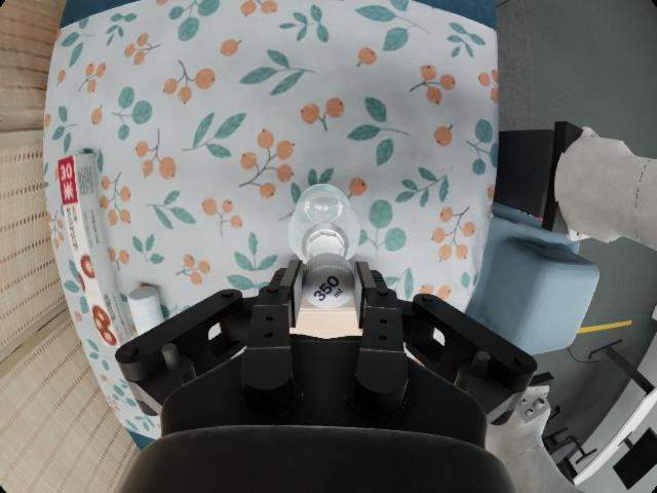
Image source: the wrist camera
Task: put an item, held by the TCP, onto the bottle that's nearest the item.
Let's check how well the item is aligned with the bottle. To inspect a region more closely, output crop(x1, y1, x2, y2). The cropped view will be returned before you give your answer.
crop(280, 200, 400, 320)
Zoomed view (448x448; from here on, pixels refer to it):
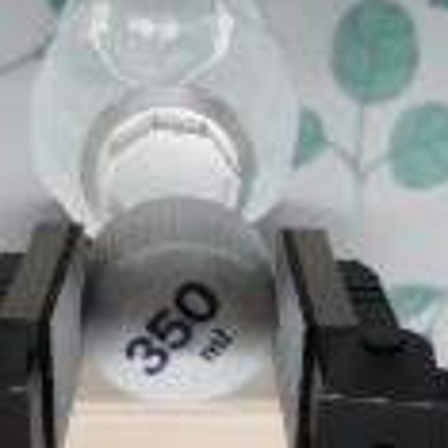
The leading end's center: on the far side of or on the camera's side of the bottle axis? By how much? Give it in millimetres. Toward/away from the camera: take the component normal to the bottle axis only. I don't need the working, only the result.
far side, 7 mm
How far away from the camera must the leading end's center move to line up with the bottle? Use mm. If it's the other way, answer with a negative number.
-7
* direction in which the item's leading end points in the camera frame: [-0.04, -0.48, 0.88]
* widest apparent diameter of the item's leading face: 187 px
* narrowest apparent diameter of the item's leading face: 154 px
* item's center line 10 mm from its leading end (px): (179, 313)
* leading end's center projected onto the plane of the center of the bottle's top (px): (174, 235)
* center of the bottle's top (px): (169, 197)
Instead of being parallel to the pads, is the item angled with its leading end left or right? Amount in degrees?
left, 3°
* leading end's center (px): (177, 276)
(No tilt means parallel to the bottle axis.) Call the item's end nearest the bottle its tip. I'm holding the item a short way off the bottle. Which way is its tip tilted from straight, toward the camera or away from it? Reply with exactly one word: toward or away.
toward
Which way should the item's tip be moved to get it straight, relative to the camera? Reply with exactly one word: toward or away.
away
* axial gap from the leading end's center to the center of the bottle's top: 17 mm
